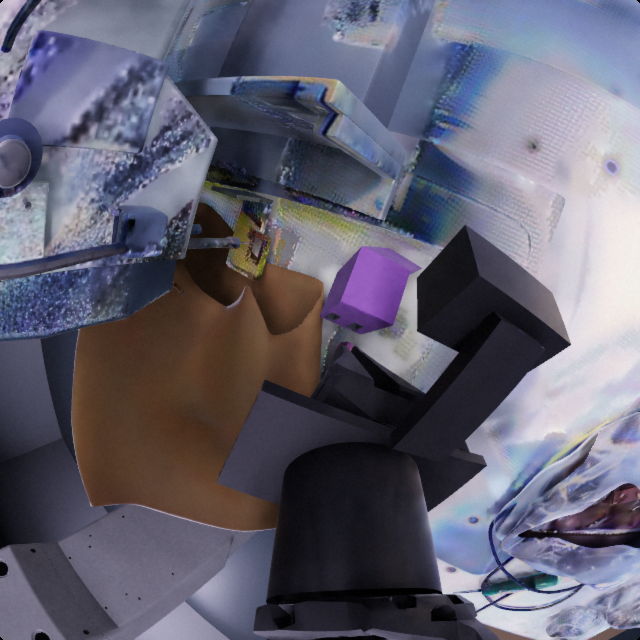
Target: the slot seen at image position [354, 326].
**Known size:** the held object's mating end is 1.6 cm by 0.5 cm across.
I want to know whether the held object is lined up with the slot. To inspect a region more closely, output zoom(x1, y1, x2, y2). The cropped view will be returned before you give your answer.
zoom(290, 270, 390, 370)
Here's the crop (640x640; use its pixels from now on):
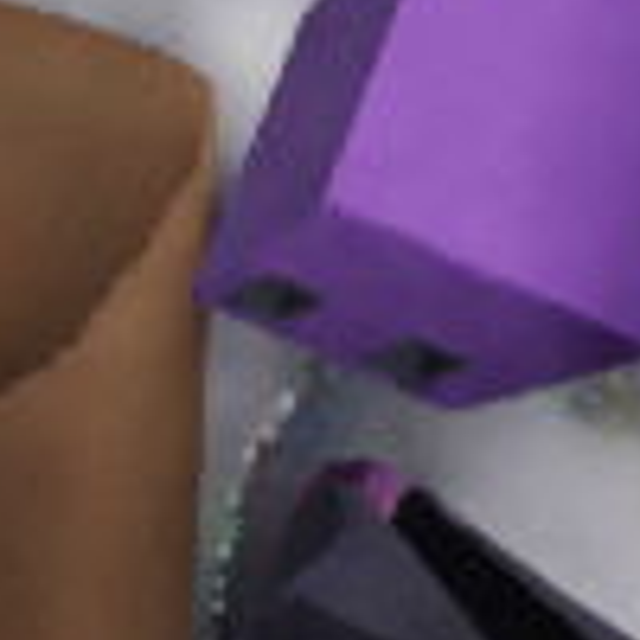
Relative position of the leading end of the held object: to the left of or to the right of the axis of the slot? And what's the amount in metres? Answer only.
left, 0.002 m
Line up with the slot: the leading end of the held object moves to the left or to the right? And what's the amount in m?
right, 0.002 m
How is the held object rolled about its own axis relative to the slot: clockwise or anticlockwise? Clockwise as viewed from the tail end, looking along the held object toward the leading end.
clockwise
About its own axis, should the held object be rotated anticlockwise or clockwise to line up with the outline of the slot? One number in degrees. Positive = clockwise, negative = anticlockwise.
-8
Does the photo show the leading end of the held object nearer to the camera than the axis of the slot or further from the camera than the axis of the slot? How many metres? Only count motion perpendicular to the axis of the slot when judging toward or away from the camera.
Hard to tell from this view: somewhere between 0.005 m further and 0.018 m further. A closer look or another angle would help.
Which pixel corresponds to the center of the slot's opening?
[414, 362]
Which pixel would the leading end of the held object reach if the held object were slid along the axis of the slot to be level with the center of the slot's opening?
[393, 373]
